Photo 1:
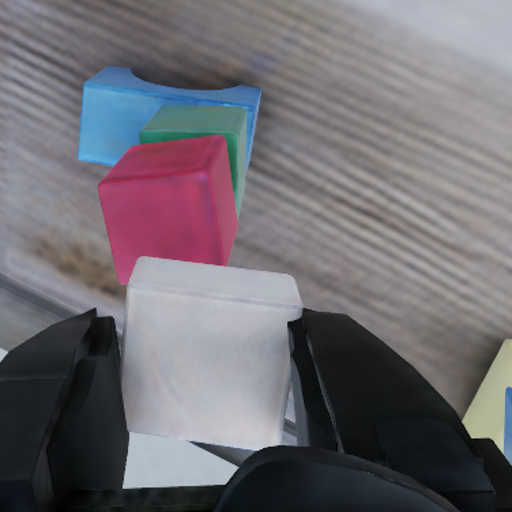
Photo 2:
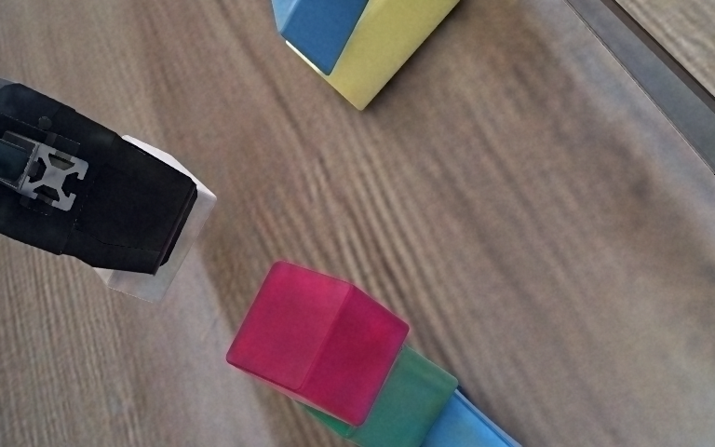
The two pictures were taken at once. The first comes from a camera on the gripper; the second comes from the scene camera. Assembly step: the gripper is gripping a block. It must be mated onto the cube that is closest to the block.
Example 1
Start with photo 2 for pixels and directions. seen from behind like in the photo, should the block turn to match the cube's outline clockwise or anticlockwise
anticlockwise
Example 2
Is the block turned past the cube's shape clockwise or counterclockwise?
clockwise
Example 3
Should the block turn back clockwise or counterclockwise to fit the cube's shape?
counterclockwise
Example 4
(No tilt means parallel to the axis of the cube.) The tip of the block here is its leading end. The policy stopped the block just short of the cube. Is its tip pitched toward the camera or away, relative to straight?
Its tip is pitched toward the camera.
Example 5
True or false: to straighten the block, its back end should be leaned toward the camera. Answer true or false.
true
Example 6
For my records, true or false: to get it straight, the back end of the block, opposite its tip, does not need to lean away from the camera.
True
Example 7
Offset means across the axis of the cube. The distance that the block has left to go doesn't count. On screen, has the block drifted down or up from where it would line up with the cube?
Up
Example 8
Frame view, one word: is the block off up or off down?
up
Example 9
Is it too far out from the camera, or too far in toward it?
Too far out from the camera, 17 mm.
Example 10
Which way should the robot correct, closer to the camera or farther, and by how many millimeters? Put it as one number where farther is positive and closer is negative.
-17 mm
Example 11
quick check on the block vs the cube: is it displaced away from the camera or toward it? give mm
away from the camera, 17 mm
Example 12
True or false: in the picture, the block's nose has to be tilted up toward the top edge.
False
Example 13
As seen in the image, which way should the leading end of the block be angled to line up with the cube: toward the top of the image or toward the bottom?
bottom
